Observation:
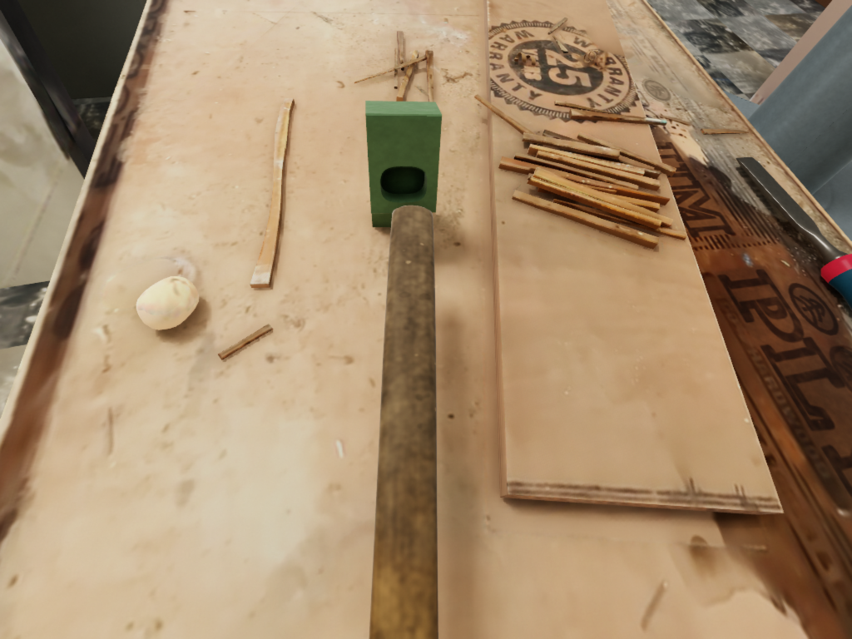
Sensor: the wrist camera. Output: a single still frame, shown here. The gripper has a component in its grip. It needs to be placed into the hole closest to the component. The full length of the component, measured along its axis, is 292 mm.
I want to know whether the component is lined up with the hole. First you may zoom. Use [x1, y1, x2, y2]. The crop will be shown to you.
[310, 100, 560, 350]
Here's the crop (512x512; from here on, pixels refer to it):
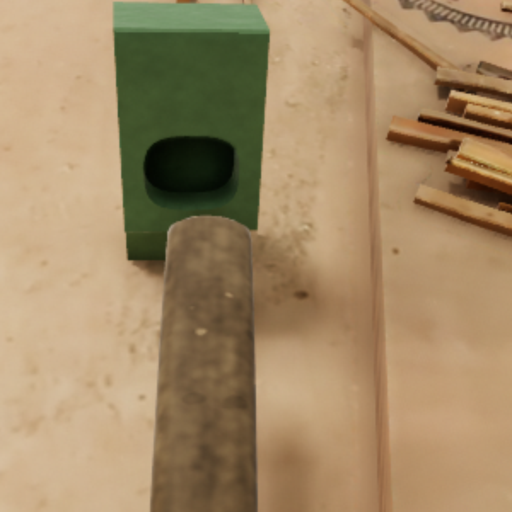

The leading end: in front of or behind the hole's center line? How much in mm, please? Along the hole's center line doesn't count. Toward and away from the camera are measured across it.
Behind, 3.9 mm

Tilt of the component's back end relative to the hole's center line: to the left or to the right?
Left

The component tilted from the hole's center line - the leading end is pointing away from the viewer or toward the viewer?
Toward

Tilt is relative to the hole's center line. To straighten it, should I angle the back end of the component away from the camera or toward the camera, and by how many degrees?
Toward the camera, 18 degrees

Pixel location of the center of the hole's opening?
[191, 174]

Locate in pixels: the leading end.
[209, 233]

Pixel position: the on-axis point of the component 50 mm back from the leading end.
[206, 375]

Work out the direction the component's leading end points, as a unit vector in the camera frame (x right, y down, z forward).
[0.00, -0.87, 0.49]

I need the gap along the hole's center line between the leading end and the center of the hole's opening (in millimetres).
34.1 mm

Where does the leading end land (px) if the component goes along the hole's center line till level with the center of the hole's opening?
[199, 184]

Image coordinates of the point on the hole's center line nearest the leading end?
[200, 222]
